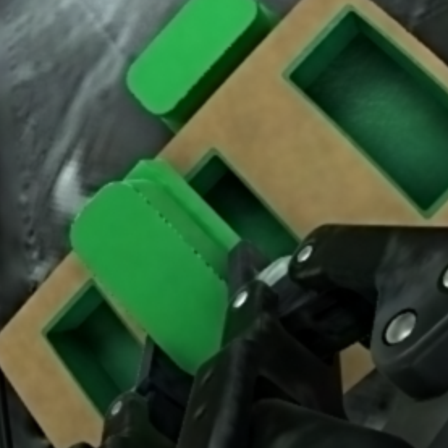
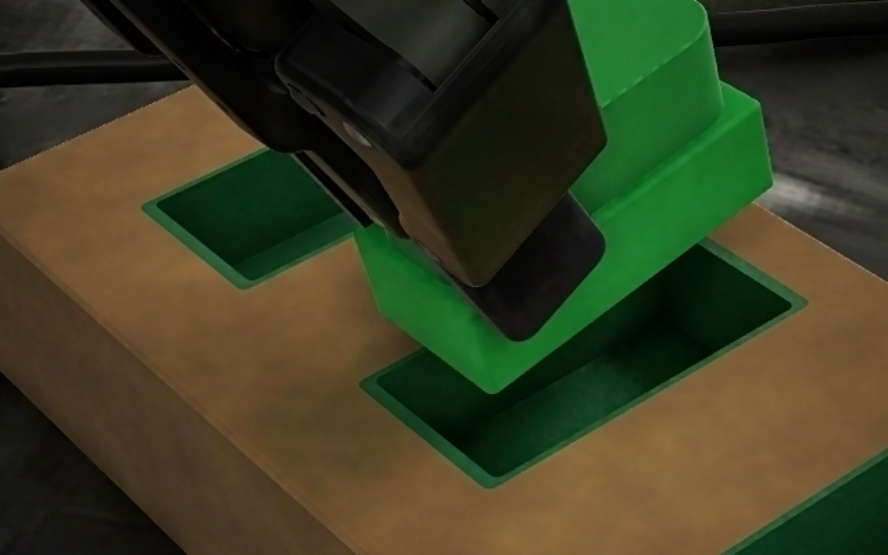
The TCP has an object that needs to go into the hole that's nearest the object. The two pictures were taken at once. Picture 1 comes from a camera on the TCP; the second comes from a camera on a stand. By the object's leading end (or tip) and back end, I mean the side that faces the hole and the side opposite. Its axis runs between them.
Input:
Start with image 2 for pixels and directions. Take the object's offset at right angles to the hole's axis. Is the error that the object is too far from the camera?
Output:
Yes

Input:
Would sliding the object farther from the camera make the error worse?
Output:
Yes

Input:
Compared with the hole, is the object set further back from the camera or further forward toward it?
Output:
Further back

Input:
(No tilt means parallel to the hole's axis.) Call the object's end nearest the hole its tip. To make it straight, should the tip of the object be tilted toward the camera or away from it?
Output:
The tip should be tilted 6° toward the camera.

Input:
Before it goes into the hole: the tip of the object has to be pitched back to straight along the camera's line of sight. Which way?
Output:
Toward the lens

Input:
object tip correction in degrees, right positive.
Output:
-9

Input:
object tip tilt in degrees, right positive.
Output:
9

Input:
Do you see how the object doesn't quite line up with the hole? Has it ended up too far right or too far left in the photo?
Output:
It's ended up too far left.

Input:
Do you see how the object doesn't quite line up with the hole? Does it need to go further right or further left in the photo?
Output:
It needs to go further right.

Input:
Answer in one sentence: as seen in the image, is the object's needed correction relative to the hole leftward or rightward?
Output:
Its needed correction is rightward.
